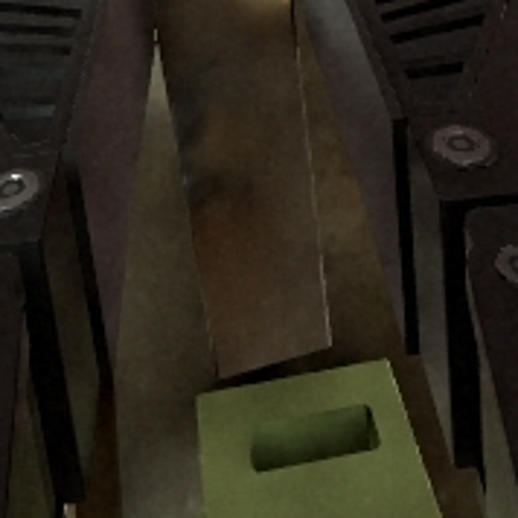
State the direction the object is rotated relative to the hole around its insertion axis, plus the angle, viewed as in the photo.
counterclockwise, 4°
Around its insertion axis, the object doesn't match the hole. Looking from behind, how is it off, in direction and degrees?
Counter-clockwise by 4°
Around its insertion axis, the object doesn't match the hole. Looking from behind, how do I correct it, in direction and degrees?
Clockwise by 4°
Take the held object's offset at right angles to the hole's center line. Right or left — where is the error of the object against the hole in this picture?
Left
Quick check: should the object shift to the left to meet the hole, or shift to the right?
It should shift to the right.
